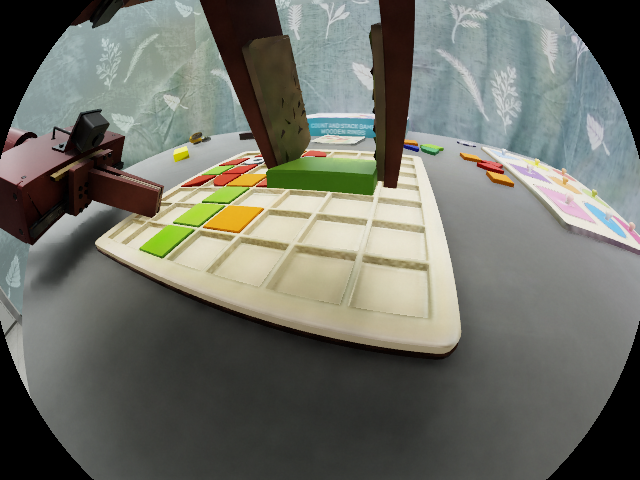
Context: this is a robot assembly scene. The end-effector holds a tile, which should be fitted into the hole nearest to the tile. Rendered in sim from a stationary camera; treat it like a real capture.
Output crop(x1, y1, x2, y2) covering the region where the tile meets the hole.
crop(230, 140, 450, 360)
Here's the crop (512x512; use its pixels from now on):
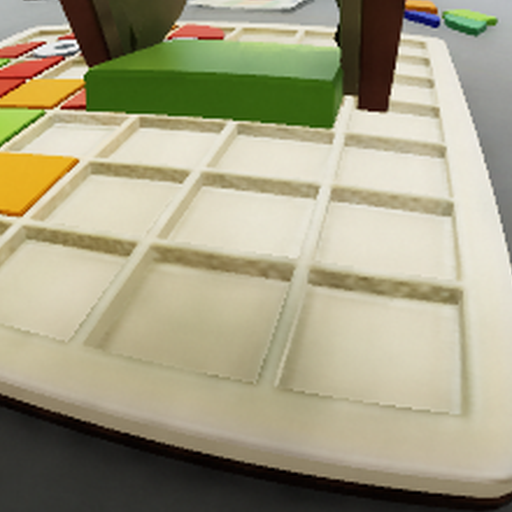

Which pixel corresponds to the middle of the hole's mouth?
(195, 304)

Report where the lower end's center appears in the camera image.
(233, 91)

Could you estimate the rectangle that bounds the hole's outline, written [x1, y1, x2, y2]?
[80, 243, 296, 387]

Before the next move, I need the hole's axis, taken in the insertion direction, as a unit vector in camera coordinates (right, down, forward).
[0.05, 0.82, 0.57]

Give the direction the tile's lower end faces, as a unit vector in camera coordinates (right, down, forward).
[0.01, 0.89, 0.46]

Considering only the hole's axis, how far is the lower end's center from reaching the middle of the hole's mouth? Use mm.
35 mm

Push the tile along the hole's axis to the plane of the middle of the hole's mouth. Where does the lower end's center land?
(240, 305)

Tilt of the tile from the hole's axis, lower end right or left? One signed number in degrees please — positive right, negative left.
-2.7

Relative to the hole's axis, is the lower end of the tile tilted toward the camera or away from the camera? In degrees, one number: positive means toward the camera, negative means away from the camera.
7.1

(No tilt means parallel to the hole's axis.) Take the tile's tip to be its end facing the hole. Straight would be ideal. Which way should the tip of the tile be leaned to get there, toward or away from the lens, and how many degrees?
Away from the lens, 7.1°

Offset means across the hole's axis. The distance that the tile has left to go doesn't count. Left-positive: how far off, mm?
-7 mm

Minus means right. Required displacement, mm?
7 mm

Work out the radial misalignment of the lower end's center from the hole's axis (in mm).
7 mm
